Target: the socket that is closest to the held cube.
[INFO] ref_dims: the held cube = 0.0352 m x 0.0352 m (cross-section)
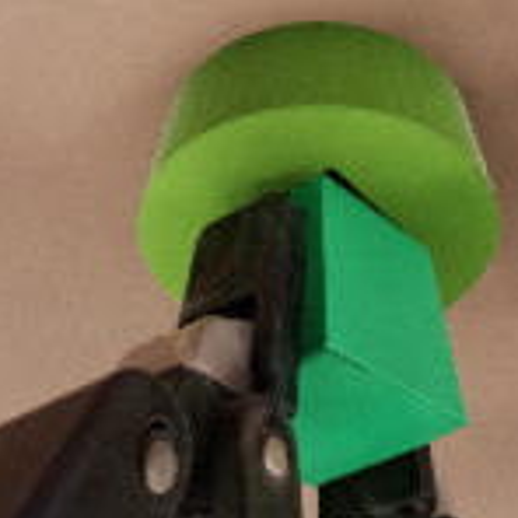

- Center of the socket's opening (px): [319, 246]
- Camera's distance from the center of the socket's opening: 14.0 cm
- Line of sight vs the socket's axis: 53°
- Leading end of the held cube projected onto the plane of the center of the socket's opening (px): [319, 241]

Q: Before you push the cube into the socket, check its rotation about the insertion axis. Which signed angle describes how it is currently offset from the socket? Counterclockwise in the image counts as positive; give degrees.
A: +5°

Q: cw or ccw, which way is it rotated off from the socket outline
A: ccw

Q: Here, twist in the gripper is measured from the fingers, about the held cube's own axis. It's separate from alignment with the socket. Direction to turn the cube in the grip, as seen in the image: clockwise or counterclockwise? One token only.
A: clockwise

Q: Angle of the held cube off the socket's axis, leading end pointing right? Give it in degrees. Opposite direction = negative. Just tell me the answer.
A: -1
